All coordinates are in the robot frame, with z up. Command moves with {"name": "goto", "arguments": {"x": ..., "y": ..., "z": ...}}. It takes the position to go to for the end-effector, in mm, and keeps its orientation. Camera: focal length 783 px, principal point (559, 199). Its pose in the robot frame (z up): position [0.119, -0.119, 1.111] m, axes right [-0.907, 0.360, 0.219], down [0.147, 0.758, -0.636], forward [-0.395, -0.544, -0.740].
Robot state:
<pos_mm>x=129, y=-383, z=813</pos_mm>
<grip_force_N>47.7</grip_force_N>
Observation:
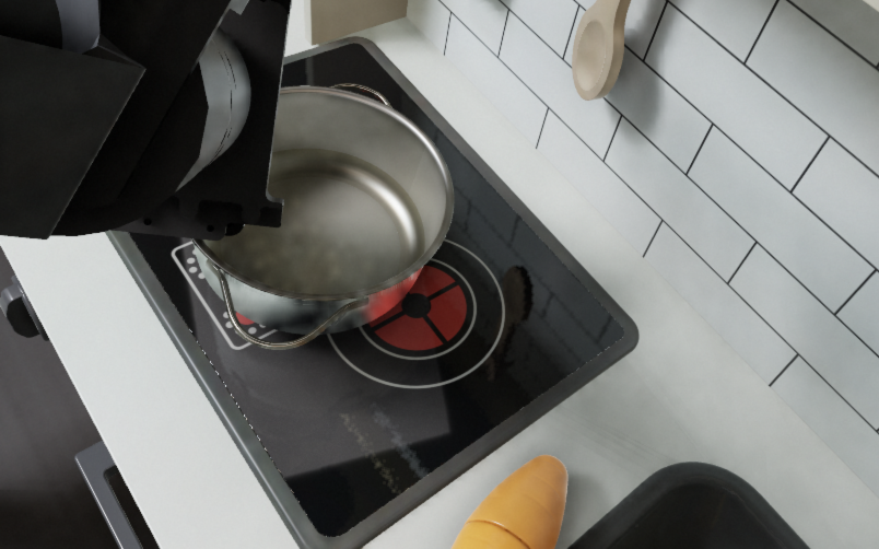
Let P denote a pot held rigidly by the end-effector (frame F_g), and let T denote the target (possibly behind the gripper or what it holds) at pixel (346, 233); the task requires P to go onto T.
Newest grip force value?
47.7 N
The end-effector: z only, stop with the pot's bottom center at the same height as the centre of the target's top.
{"name": "goto", "arguments": {"x": 129, "y": -383, "z": 803}}
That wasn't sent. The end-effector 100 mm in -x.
{"name": "goto", "arguments": {"x": 29, "y": -383, "z": 813}}
